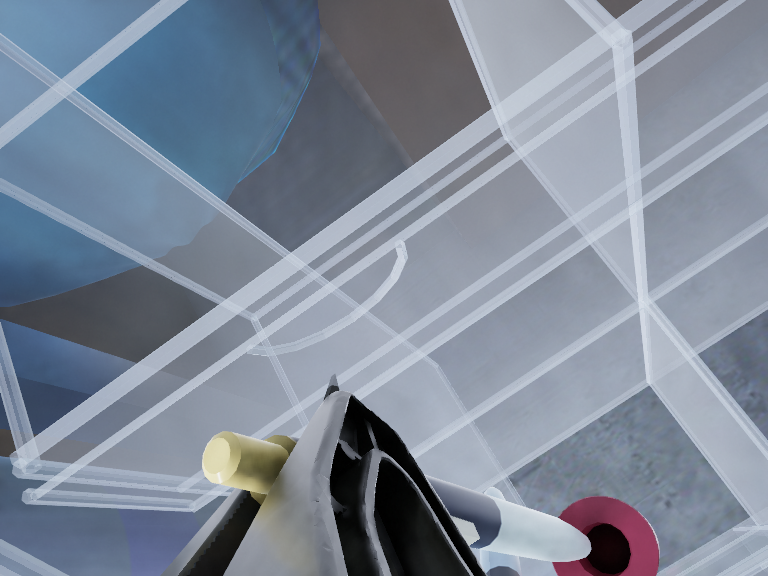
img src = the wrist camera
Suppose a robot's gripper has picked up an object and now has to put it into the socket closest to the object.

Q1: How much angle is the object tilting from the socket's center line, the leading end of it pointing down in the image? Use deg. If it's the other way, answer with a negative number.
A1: 5
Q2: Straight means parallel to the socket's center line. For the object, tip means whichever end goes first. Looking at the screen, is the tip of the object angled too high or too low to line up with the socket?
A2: Too low
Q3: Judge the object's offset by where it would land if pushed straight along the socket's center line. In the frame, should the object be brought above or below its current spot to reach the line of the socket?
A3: Below
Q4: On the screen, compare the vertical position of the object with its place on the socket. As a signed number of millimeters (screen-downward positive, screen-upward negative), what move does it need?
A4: +1 mm
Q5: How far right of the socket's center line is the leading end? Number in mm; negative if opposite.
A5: -4
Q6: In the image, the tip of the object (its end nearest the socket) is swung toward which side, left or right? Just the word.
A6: right
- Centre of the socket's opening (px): [602, 550]
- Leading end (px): [586, 547]
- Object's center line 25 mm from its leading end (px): [556, 540]
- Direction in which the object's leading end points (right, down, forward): [0.52, 0.36, 0.78]
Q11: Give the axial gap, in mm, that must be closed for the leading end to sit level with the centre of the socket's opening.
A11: Can't tell exactly when looking along the axis: probably 0 to 7 mm. A look from the side would settle it.
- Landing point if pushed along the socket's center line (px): [586, 547]
